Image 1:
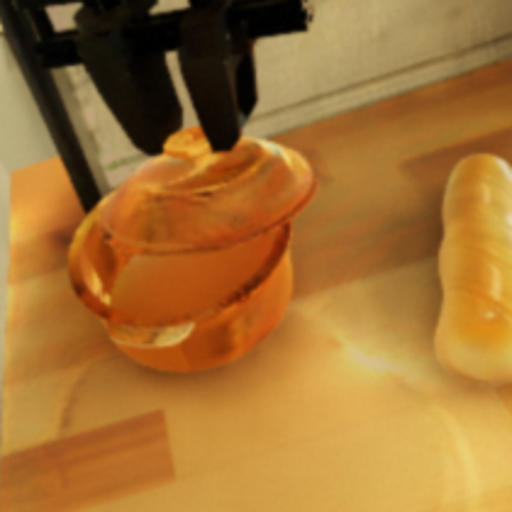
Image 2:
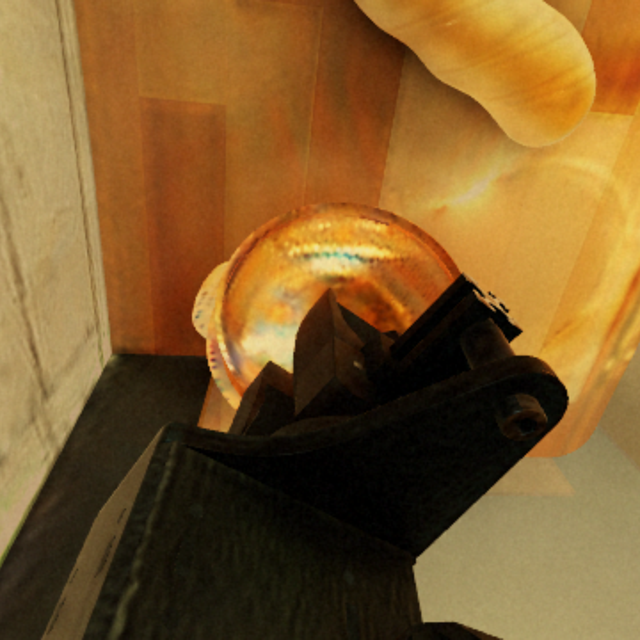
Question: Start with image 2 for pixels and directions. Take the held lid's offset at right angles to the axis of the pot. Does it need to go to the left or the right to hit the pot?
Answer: left

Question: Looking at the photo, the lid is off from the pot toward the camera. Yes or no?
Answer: Yes

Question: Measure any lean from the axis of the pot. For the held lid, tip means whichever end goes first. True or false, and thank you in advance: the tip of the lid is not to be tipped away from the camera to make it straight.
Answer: True

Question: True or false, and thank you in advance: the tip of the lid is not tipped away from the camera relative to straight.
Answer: False

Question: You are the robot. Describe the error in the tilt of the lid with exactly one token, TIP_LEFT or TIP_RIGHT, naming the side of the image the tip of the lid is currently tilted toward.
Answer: TIP_RIGHT

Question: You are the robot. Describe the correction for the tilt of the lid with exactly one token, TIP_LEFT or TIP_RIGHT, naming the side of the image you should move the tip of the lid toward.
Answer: TIP_LEFT

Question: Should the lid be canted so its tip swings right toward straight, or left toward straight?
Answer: Left
